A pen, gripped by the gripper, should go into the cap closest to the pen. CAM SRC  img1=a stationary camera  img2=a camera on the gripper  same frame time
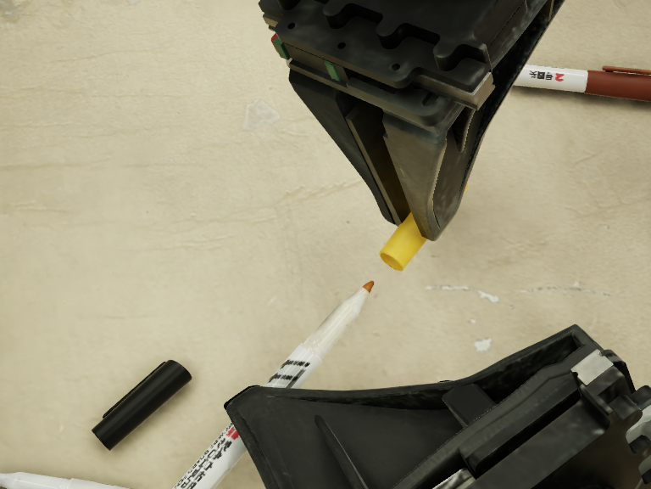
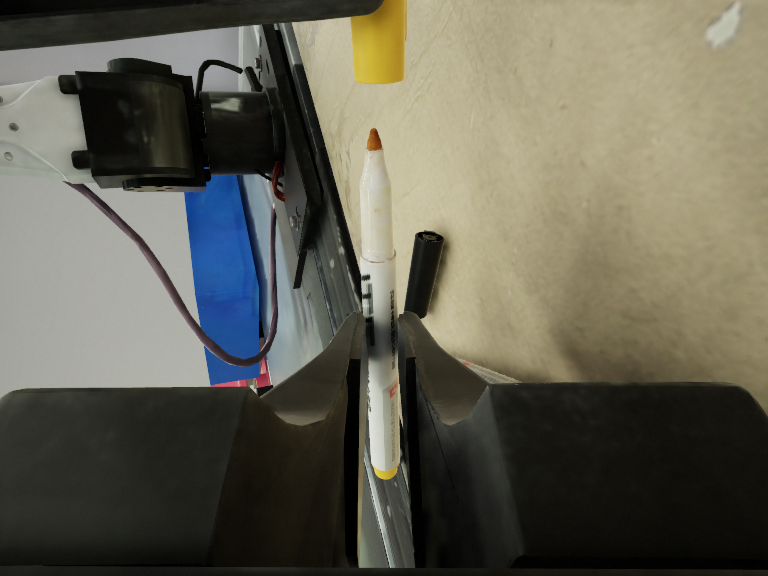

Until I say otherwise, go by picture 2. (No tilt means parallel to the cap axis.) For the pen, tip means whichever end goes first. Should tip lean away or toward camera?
away
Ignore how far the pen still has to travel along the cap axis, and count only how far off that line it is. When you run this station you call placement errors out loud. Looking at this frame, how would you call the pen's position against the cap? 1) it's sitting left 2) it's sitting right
1
